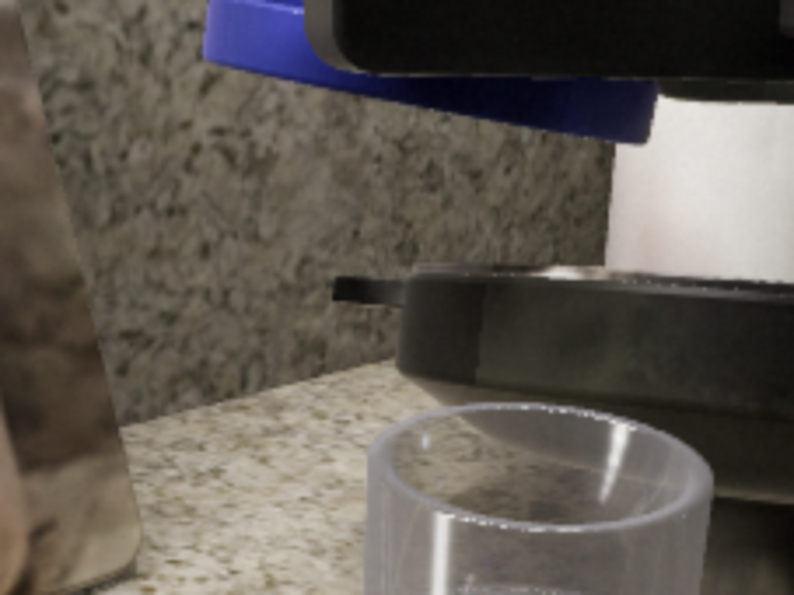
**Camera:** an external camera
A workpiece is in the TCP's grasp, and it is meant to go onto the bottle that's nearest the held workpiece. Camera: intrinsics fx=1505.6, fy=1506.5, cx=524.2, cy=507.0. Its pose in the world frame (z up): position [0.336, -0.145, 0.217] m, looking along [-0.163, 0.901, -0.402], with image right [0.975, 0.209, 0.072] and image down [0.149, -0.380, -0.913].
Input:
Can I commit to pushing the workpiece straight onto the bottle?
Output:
Not yet. Tilt the workpiece's rear end 7 degrees left and 8 degrees to the near side, pivoting on its lower end. Shift the workpiece 10 mm right and 4 mm to the near side. Then guide it straight on.
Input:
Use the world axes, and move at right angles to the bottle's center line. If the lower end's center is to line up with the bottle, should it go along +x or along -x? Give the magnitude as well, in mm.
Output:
10 mm +x
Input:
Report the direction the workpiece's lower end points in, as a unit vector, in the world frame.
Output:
[-0.08, -0.16, -0.98]
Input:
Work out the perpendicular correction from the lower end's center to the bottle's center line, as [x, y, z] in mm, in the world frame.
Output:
[10.2, -1.8, 0.0]
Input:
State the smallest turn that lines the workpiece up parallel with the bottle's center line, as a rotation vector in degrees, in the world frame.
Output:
[9, -5, 0]
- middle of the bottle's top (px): (540, 462)
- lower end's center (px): (428, 104)
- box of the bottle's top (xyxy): [369, 403, 710, 535]
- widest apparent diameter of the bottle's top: 342 px
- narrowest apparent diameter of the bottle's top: 128 px
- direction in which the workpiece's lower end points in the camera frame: [-0.18, 0.95, 0.26]
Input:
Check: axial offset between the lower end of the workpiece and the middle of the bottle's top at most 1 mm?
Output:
no
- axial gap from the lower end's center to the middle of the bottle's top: 24 mm
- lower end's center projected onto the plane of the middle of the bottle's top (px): (413, 434)
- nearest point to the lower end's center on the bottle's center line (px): (569, 124)
